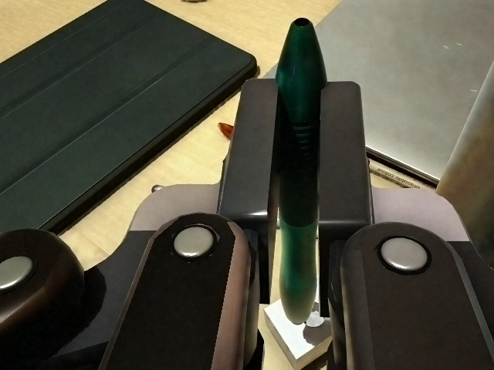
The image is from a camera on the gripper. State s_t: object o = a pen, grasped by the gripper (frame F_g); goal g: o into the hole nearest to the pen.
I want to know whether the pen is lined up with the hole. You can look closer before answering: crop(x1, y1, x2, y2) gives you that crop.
crop(240, 250, 360, 370)
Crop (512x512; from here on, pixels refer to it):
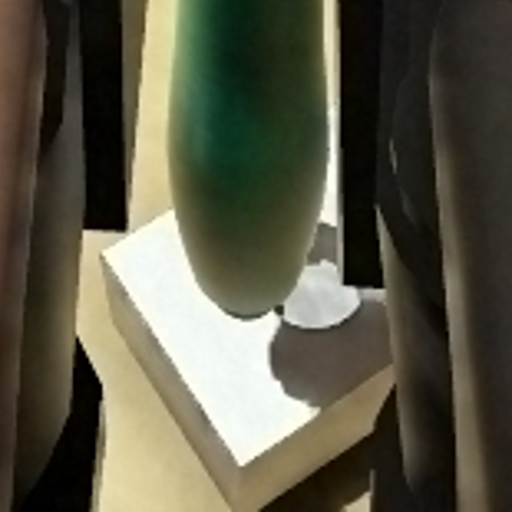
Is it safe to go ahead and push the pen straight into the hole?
No. Shift the pen 6.9 mm to the right and 9.0 mm away from the viewer. Then guide it straight in.
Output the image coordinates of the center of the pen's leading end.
[245, 290]
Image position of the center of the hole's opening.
[311, 272]
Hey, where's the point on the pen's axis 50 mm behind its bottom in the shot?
[248, 85]
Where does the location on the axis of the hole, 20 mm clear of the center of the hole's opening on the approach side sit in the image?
[317, 212]
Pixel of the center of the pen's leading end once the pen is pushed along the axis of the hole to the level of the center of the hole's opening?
[244, 345]
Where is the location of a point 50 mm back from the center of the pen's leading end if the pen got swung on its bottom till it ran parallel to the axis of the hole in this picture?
[247, 96]
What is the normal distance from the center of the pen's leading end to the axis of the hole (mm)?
11.4 mm
